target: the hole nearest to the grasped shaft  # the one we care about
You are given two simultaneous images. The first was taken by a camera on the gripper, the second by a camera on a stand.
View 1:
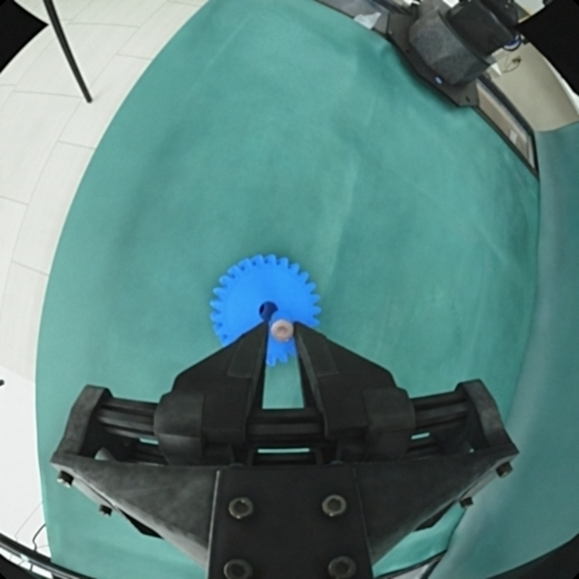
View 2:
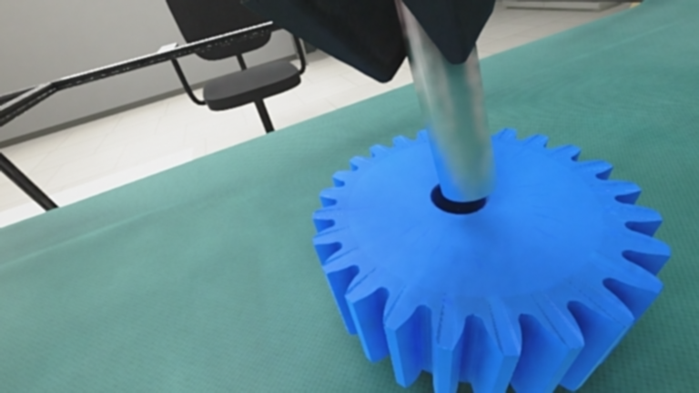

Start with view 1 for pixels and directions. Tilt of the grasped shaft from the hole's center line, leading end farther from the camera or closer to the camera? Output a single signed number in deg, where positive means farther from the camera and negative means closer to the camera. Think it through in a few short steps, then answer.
Leading end at (280, 319)
50 mm back along its center line: (282, 331)
If it were straight, that would be at (306, 328)
The difference has a component of 21.2 px closer to the camera
At about 1.81 px/mm, that's 21.2 / 1.81 = 11.7 mm
Its rear end leans asin(11.7 / 50) = 14° that way, so its leading end points farther from the camera
Final answer: 14
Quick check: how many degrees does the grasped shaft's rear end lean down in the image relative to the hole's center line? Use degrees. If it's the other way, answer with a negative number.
6
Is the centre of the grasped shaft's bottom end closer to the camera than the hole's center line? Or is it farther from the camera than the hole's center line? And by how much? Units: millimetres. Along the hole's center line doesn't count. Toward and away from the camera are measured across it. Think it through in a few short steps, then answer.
View 1: leading end at (280, 319), hole at (268, 311)
View 2: leading end at (469, 188), hole at (458, 195)
Let g be the gap along the axis, d the offset away from view 1's camera, and s the offset downward in view 1
s ≈ 2.8 mm
In view 1 it looks 8.9 mm out along the axis: 0.25 g + 0.97 d - 0.03 s = 8.9
In view 2 it looks 1.8 mm out along the axis: 0.77 g - 0.5 d - 0.39 s = 1.8
Solving: g = 8.4 mm, d = 7.1 mm
Final answer: 7.1 mm farther
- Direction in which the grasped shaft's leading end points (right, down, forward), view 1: [-0.06, -0.02, 1.00]
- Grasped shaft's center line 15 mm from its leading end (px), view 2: (456, 127)
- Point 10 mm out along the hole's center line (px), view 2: (460, 164)
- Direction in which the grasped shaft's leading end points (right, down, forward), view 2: [0.35, 0.83, 0.43]
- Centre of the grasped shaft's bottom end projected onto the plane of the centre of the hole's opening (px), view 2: (466, 214)
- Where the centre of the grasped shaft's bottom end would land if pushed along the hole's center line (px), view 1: (276, 317)
